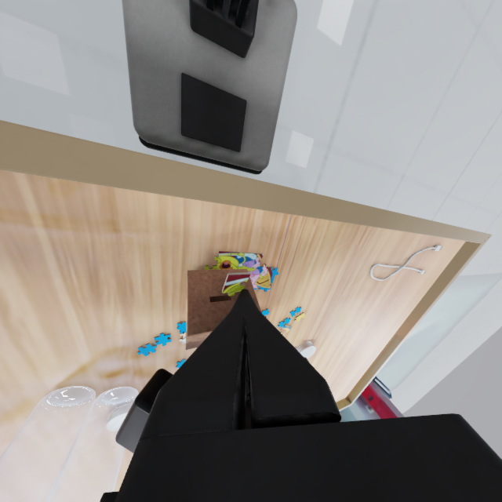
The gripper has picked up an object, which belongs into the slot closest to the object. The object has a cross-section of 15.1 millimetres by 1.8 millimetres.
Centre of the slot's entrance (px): (220, 298)
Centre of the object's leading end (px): (230, 295)
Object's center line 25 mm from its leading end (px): (239, 273)
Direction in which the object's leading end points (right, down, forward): [-0.31, 0.73, 0.61]
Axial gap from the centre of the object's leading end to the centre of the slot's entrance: 21.5 mm
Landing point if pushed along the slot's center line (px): (225, 308)

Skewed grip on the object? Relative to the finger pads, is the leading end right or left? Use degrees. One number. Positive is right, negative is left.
-18

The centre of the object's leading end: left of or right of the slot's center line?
Right

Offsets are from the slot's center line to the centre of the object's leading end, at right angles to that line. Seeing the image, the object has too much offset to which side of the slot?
The right

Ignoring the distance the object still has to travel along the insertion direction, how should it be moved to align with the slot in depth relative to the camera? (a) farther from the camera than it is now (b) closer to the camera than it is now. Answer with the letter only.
a
